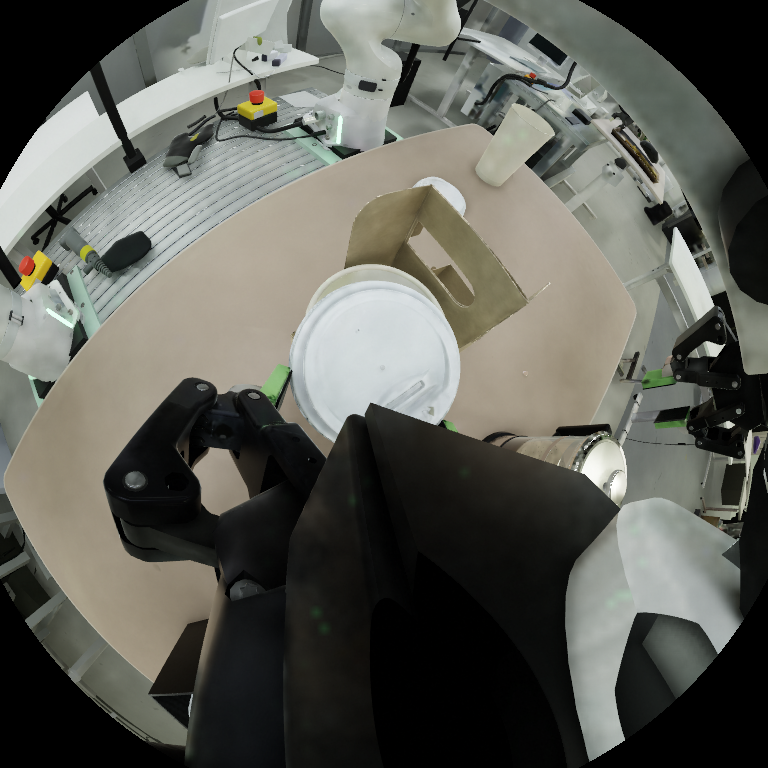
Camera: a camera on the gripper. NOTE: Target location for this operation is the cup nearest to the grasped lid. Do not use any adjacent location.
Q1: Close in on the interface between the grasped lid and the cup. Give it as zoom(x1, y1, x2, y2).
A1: zoom(130, 130, 530, 530)
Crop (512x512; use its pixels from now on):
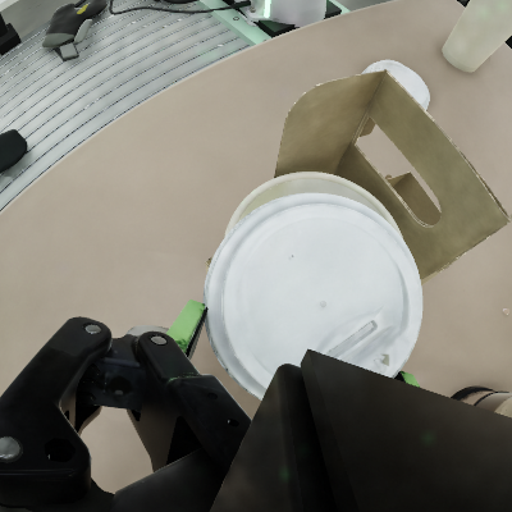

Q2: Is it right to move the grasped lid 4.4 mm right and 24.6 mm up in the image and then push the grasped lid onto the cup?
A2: Not yet. Tilt the grasped lid's tail end 12 degrees up in the image, pivoting on its bottom. Then make that move, and guide it straight on.

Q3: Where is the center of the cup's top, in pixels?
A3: (322, 255)

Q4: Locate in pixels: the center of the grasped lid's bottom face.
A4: (317, 303)

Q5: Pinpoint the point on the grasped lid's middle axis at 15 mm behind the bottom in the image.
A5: (325, 304)

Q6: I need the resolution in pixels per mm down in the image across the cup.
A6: 2.1

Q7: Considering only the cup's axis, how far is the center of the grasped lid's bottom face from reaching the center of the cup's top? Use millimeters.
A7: 10.1 mm

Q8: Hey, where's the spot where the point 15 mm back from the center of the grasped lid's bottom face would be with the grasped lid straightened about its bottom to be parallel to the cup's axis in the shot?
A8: (326, 295)

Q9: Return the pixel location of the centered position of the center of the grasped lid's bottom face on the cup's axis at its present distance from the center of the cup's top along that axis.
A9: (327, 247)

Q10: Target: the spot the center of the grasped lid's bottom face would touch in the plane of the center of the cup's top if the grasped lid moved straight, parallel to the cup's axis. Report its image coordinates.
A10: (312, 308)
